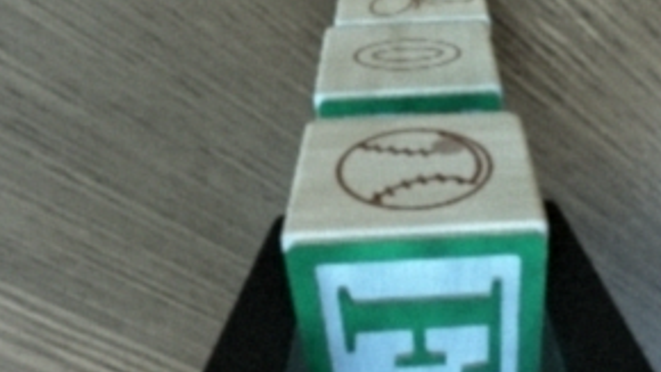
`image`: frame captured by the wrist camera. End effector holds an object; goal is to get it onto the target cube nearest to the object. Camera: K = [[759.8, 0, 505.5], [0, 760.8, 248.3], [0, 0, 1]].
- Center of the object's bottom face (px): (420, 200)
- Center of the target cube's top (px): (415, 174)
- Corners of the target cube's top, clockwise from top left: (314, 101), (501, 91), (501, 237), (339, 248)
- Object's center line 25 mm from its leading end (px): (423, 310)
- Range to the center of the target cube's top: 12.9 cm
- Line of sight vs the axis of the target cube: 33°
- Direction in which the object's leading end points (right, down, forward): [-0.10, -0.60, 0.79]
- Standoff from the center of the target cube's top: 1.27 cm
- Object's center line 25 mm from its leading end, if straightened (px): (426, 313)
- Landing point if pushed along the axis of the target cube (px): (417, 155)
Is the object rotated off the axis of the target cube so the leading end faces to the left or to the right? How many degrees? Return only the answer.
Right, 1°
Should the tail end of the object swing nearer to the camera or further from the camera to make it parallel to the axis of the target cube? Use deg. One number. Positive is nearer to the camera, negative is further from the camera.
-1
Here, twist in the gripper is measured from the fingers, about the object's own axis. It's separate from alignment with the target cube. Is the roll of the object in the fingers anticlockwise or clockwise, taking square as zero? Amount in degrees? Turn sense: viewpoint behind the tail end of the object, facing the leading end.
Clockwise, 1°
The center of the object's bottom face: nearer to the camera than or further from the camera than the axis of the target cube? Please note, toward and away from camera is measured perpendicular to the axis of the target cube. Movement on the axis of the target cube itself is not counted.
Nearer
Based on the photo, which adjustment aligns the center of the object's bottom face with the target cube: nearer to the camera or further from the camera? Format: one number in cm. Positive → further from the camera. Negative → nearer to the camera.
0.37
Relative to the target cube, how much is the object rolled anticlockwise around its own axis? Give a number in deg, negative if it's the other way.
-1
